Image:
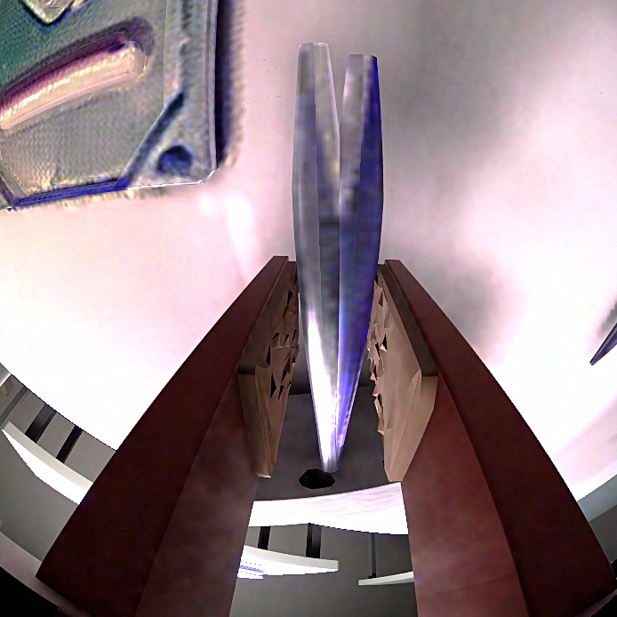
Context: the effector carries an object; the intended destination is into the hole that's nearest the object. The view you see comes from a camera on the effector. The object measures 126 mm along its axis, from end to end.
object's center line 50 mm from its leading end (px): (333, 375)
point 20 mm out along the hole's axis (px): (315, 454)
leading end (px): (330, 469)
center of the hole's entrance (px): (316, 478)
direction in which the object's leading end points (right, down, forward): [0.01, 0.91, 0.41]

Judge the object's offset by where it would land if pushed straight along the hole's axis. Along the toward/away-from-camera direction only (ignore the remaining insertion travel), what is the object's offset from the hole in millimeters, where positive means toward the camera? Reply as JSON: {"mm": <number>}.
{"mm": -3.9}

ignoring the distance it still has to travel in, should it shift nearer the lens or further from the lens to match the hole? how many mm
nearer the lens, 3.9 mm
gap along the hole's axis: 0.1 mm

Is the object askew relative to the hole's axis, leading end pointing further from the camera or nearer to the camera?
nearer

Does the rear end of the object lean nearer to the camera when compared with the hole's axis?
no

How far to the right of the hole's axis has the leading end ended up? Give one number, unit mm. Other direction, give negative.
5.0

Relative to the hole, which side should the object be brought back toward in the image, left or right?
Left
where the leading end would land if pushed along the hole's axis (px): (330, 469)
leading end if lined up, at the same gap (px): (316, 478)
